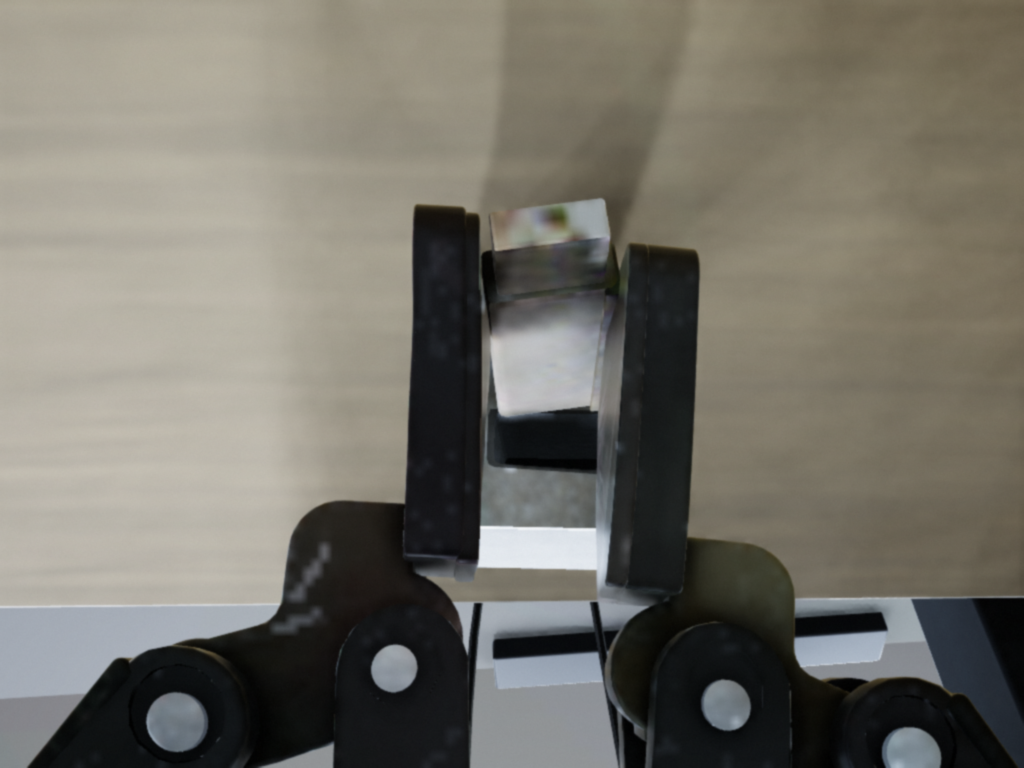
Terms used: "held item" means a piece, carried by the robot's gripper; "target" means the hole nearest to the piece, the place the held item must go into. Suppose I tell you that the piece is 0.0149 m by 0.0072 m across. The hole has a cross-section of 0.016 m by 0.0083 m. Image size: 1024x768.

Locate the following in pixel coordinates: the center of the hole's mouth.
(550, 441)

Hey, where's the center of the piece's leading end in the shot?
(548, 393)

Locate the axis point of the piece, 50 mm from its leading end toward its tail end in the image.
(551, 239)

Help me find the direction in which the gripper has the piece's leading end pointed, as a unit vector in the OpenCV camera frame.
[0.02, 0.32, 0.95]

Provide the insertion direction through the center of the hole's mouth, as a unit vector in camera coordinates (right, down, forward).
[0.05, 0.29, 0.96]

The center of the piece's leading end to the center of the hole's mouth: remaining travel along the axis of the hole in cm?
Can't tell exactly when looking along the axis: probably 0.00 to 1.10 cm. A look from the side would help.

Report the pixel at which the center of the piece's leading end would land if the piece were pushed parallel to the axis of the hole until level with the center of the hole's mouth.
(548, 399)

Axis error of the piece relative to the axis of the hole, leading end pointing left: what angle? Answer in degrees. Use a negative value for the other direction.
1

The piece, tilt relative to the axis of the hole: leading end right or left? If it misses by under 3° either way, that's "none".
none

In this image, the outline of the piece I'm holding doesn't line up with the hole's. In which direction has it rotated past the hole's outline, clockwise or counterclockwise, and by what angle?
Counterclockwise, 9°.

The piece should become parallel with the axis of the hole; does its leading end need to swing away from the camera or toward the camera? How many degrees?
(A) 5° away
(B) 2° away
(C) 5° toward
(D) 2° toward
B

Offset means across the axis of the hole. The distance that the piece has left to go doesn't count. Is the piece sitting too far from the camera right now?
Yes

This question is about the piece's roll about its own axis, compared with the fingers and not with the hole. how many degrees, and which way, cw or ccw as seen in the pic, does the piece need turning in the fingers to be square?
9° cw

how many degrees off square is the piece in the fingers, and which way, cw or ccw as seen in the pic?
9° ccw
